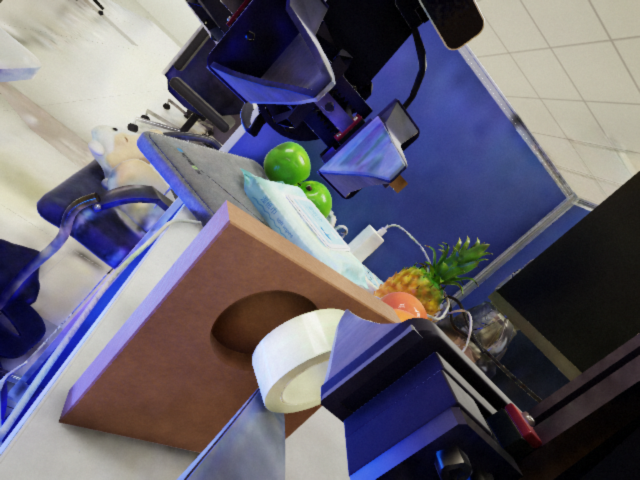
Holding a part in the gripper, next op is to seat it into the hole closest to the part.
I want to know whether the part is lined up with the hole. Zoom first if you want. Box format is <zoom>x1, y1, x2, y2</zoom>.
<zoom>130, 140, 410, 420</zoom>
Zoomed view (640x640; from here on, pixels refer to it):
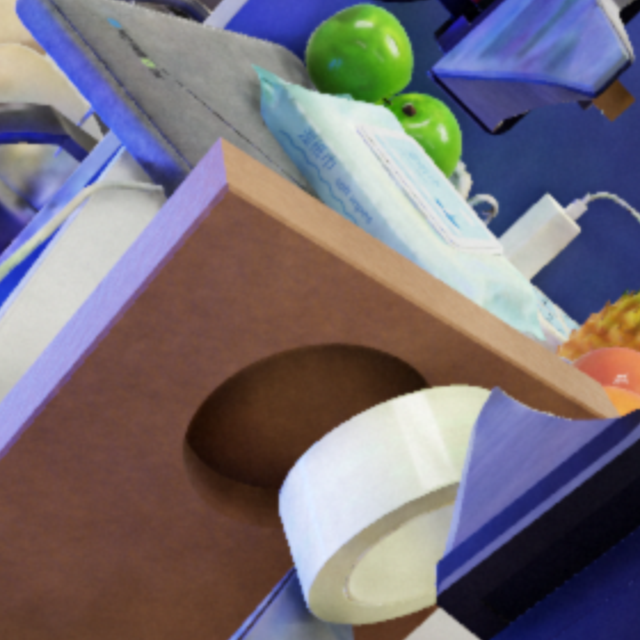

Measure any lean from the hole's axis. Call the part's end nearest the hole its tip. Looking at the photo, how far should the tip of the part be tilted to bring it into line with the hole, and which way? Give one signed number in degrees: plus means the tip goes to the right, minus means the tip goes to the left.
6.6°

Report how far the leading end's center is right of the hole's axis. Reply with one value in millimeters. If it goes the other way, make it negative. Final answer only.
14.1

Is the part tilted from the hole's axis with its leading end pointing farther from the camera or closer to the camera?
closer

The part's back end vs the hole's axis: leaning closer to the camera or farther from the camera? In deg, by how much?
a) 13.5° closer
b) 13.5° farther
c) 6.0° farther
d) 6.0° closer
b

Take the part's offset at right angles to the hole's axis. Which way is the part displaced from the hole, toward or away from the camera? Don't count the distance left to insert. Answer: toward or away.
toward

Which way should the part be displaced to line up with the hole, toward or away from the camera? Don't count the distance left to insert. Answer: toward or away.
away
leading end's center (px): (399, 464)
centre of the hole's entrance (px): (315, 442)
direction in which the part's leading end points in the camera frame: [-0.39, -0.66, 0.64]
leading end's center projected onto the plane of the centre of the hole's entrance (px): (385, 418)
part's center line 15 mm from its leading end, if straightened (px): (420, 529)
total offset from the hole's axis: 14.1 mm
